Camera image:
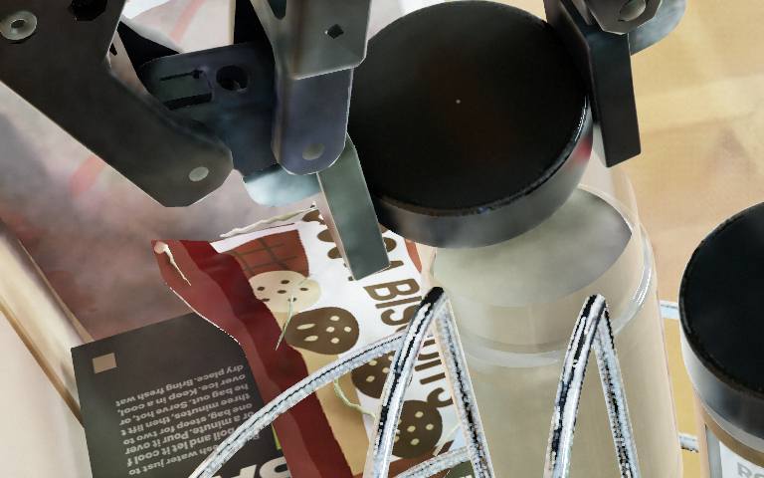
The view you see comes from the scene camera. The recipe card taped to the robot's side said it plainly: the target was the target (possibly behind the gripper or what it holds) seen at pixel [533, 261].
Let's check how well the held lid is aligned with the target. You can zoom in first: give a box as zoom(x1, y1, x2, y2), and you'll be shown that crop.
zoom(230, 0, 670, 440)
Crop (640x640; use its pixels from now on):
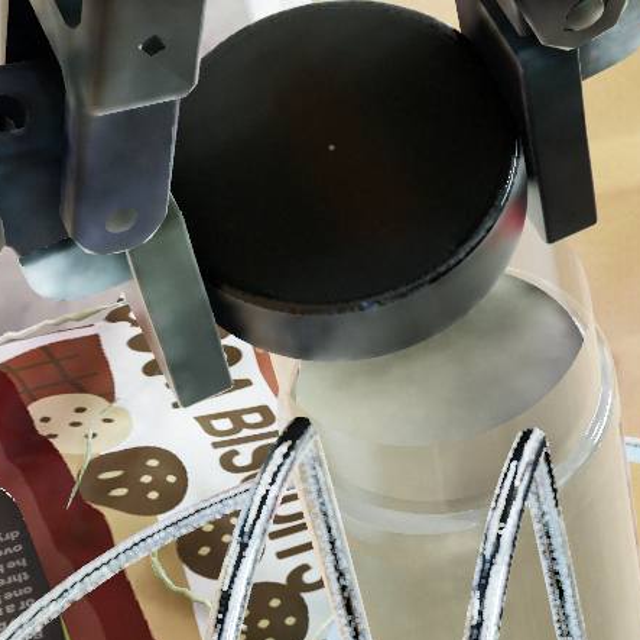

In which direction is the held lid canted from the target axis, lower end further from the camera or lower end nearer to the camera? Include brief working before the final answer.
Lower end at (345, 203)
10 mm back along its center line: (334, 159)
If it were straight, that would be at (332, 148)
The difference has a component of 10.2 px nearer to the camera
At about 5.98 px/mm, that's 10.2 / 5.98 = 1.7 mm
Its tail end leans asin(1.7 / 10) = 10° that way, so its lower end points further from the camera
=> Further

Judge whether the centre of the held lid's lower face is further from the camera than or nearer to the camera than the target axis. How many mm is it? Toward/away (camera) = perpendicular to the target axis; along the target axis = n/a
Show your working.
Lower end at (345, 203), target at (441, 379)
Gap along the axis ≈ 22.4 mm
Pushed straight on, it lands at (372, 319)
Its miss has a component of 74.2 px further from the camera
Scale that way ≈ 6.01 px/mm
Offset = 74.2 / 6.01 = 12.3 mm
=> 12.3 mm further
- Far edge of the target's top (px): (416, 270)
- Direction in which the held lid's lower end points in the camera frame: [0.17, 0.49, 0.86]
